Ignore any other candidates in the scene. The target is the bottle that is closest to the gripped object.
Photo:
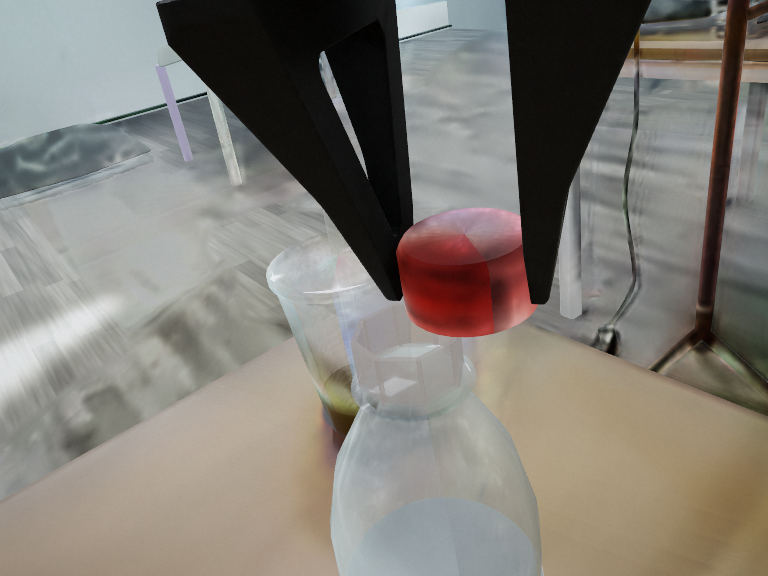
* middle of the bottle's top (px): (405, 329)
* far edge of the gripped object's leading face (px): (464, 267)
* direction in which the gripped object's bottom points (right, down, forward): [0.17, 0.86, 0.48]
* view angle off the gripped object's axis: 59°
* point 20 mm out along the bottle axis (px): (394, 256)
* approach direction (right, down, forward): [0.15, 0.86, 0.48]
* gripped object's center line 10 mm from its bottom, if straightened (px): (467, 261)
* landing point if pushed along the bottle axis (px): (472, 317)
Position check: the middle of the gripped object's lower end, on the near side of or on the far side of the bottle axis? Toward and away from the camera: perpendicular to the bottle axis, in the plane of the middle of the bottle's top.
far side
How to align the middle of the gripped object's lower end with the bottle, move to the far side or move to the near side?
near side
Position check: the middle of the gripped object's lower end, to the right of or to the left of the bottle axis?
right
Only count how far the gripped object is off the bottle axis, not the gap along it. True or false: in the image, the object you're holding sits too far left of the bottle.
False
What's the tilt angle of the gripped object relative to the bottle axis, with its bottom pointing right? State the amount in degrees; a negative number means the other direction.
1
